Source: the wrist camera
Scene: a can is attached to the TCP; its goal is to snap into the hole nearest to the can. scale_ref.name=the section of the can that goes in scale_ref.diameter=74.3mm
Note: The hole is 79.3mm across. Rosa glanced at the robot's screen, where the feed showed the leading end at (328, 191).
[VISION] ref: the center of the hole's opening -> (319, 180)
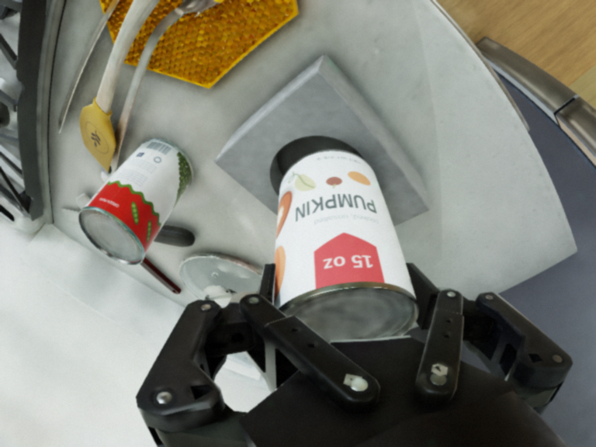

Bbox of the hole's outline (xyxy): [269, 136, 370, 216]
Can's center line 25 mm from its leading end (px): (331, 213)
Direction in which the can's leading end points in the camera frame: [-0.01, -0.68, 0.74]
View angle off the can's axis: 36.9°
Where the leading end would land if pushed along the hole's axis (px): (329, 183)
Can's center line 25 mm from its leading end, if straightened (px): (325, 214)
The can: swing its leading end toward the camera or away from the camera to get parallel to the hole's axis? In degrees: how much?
4.1° toward
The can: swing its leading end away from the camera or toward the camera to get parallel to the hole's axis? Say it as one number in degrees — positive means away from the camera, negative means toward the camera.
-4.1
